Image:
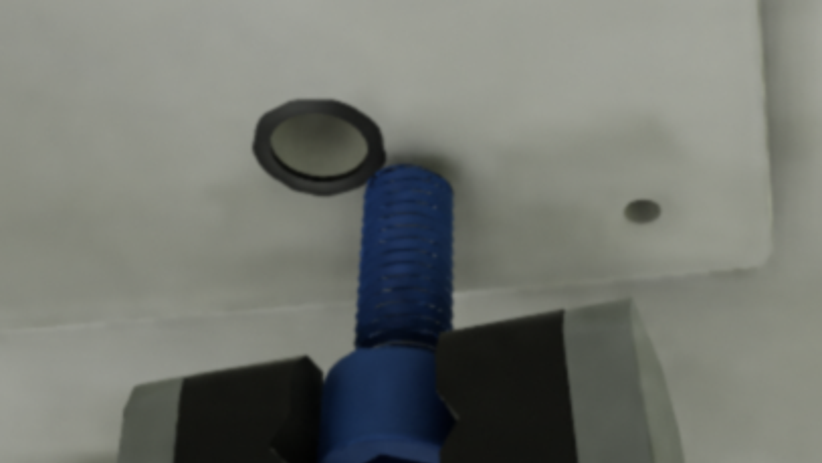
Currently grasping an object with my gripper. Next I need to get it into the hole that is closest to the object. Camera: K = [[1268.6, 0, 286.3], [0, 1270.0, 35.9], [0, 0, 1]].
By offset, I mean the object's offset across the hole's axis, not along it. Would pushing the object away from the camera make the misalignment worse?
Yes

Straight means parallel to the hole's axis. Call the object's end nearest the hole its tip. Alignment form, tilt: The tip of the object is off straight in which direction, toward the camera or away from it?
The tip is off straight by 3.6° toward the camera.

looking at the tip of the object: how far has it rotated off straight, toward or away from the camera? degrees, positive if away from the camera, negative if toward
-3.6°

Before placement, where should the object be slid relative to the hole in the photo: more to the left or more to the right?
It should be slid more to the left.

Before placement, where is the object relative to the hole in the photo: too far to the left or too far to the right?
It's too far to the right.

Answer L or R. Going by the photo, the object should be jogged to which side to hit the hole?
L
